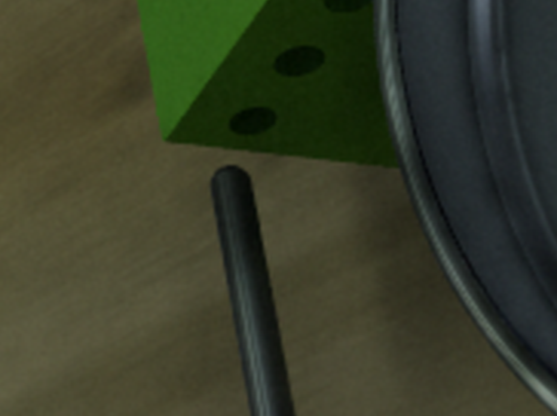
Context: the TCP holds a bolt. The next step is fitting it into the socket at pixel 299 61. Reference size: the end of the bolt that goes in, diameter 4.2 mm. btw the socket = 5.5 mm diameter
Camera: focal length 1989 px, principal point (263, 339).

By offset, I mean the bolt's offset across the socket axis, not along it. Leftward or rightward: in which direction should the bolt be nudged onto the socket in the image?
Rightward
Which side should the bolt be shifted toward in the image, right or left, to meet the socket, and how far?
Right, 9.6 mm
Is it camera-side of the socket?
Yes.
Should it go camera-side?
No.
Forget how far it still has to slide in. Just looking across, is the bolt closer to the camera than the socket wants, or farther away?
closer
